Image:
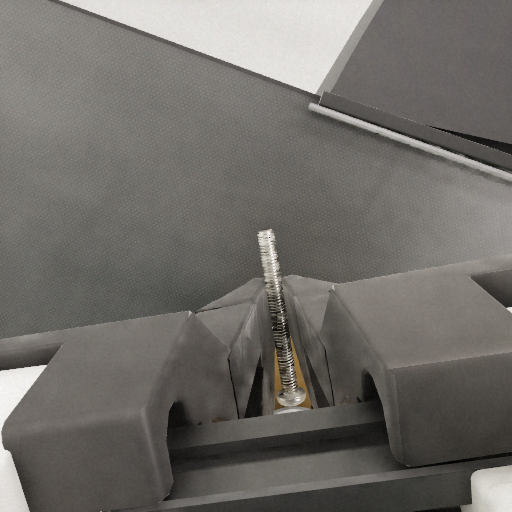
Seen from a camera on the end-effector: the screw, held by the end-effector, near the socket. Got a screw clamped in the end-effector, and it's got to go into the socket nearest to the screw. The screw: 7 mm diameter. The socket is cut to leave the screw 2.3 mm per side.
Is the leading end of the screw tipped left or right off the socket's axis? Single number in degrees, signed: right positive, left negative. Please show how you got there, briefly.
Leading end at [292, 402]
30 mm back along its center line: [273, 282]
If it were straight, that would be at [283, 284]
The difference has a component of 9.7 px left
At about 4.34 px/mm, that's 9.7 / 4.34 = 2.2 mm
Its tail end leans asin(2.2 / 30) = 4° that way, so its leading end points right
Answer: +4
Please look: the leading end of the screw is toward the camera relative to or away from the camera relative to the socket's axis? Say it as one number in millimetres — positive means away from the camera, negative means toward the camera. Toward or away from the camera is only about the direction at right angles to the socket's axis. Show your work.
Leading end at [292, 402], socket at [292, 422]
Gap along the axis ≈ 1.8 mm
Pushed straight in, it lands at [292, 409]
Its miss has a component of 12.8 px away from the camera
Scale that way ≈ 2.28 px/mm
Offset = 12.8 / 2.28 = 5.6 mm
Answer: +5.6
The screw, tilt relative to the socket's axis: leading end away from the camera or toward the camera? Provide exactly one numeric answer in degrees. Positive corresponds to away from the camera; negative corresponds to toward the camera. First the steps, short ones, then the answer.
If it were straight, the screw would be seen about 60° from end-on
It's seen about 65° from end-on
Its tail end leans 65 - 60 = 5° away from the camera, so its leading end points toward the camera
Answer: -5
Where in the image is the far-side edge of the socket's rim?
[291, 409]
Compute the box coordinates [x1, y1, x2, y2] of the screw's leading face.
[278, 396, 306, 409]
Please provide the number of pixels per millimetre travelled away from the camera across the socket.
2.4
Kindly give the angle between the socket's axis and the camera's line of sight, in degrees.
58°
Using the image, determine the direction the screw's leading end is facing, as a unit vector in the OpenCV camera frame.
[0.16, 0.98, 0.15]
